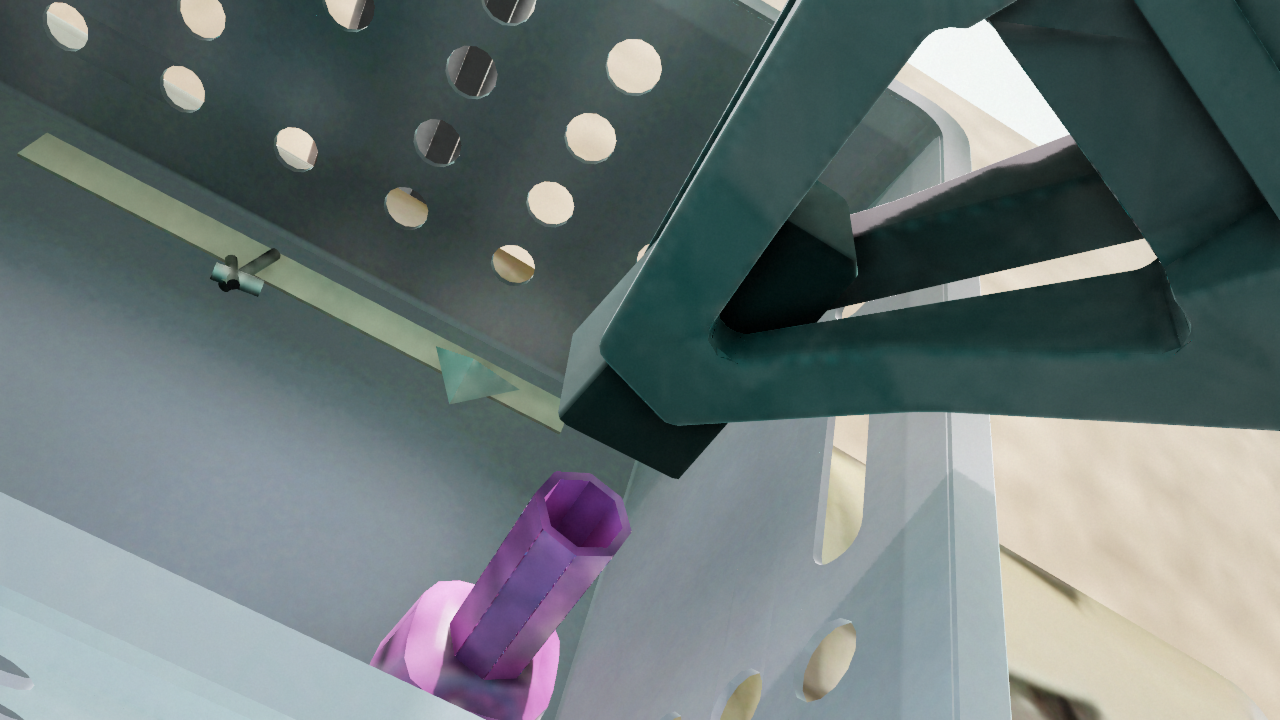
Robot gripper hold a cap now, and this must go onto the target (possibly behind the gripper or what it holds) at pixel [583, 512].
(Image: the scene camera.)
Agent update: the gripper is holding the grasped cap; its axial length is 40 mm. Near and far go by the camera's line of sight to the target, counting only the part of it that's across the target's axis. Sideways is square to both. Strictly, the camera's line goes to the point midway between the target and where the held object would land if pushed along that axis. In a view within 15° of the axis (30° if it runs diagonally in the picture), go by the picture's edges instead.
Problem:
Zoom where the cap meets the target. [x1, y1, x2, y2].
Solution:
[450, 80, 1050, 680]
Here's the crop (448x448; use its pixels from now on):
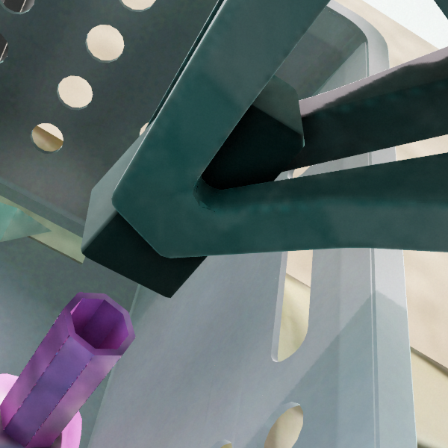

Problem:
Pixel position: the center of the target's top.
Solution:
(99, 323)

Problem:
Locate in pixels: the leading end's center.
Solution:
(131, 240)

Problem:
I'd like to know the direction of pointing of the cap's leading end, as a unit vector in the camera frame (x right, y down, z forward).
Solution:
[-0.54, 0.62, 0.57]

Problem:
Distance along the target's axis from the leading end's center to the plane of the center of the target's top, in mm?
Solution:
14.2 mm

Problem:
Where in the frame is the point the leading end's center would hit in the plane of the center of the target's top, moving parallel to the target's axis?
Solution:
(100, 285)

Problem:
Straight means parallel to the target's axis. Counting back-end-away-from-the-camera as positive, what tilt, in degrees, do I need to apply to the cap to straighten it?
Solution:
-4 degrees

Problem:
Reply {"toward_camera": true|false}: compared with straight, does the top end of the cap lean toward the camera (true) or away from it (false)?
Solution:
{"toward_camera": false}

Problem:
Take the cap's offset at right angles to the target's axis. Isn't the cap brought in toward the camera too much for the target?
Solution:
No

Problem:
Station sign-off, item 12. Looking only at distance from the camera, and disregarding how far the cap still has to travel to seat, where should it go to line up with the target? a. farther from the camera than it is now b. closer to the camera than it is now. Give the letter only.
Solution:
b

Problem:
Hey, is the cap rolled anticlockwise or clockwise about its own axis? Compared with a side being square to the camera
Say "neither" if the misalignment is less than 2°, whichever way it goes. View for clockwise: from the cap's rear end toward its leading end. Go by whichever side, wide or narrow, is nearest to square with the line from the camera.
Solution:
anticlockwise
